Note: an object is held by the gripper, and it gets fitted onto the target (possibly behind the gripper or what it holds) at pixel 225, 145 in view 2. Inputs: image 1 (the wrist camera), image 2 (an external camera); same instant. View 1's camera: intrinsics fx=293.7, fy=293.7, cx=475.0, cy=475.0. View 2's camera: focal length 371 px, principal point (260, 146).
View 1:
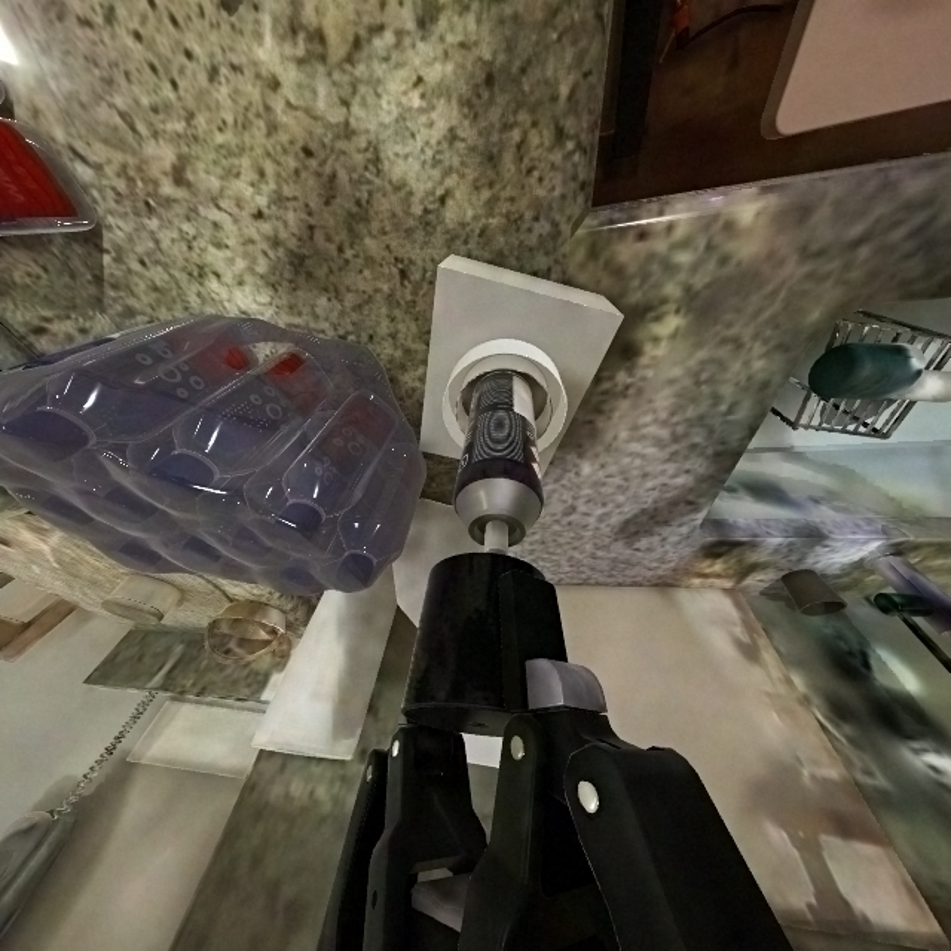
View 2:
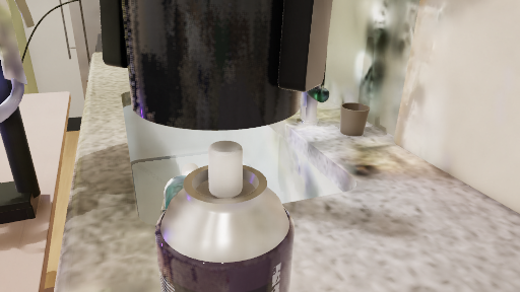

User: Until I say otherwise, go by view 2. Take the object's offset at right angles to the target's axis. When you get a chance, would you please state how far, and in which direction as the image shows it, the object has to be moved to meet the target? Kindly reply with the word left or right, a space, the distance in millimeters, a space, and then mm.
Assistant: right 2.1 mm
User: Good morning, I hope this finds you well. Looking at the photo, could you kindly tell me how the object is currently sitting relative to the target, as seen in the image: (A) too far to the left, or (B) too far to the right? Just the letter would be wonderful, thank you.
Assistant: A
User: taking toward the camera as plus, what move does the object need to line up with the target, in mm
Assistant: -3.7 mm
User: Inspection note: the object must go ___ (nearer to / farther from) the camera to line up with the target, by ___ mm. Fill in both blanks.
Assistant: Farther from, 3.7 mm
